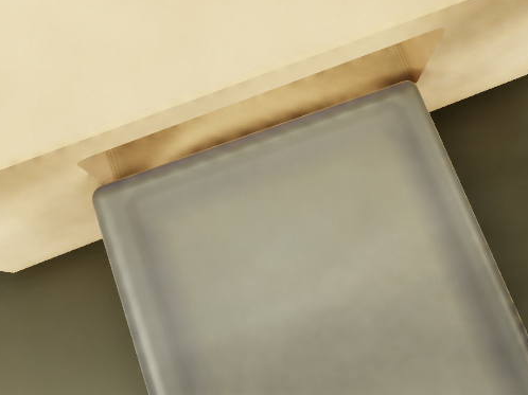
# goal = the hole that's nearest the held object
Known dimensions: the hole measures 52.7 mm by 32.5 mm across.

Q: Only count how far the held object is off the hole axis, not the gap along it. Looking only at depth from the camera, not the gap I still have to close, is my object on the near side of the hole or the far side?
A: It's on the far side.
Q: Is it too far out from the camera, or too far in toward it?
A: Too far out from the camera, 10.6 mm.
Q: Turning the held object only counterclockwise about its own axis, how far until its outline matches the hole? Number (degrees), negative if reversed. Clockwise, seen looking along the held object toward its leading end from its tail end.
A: 9.2
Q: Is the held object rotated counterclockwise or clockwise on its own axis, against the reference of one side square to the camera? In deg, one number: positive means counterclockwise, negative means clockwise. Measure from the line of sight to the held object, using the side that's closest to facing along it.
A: -10.5
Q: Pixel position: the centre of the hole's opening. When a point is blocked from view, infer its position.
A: (271, 117)
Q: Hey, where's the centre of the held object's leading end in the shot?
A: (251, 151)
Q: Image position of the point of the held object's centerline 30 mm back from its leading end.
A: (319, 339)
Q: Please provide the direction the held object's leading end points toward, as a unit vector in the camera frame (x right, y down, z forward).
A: [-0.37, -0.87, 0.32]
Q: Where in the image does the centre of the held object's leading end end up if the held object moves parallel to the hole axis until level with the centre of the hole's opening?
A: (247, 141)
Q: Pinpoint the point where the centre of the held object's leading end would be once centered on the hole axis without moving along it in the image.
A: (275, 128)
